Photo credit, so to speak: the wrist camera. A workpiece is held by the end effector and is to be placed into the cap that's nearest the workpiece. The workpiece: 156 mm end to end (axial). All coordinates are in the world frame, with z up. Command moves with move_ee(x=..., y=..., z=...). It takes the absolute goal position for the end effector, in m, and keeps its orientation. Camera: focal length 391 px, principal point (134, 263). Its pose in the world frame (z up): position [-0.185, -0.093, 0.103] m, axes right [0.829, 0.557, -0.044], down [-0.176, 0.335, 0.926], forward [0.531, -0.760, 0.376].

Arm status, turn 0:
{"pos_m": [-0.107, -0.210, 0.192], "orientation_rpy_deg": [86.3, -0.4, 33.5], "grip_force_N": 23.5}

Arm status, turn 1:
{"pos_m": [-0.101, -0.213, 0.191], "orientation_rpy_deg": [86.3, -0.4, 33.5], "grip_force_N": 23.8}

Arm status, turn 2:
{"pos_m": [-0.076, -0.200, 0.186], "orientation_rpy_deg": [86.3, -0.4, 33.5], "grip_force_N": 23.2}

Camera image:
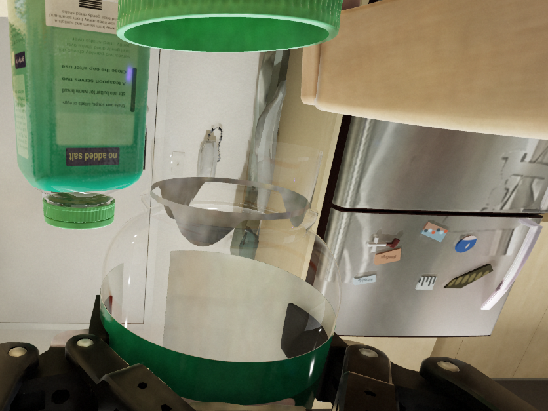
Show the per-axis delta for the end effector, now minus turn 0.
[0.031, 0.010, -0.006]

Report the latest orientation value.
[86.3, -0.4, 33.5]
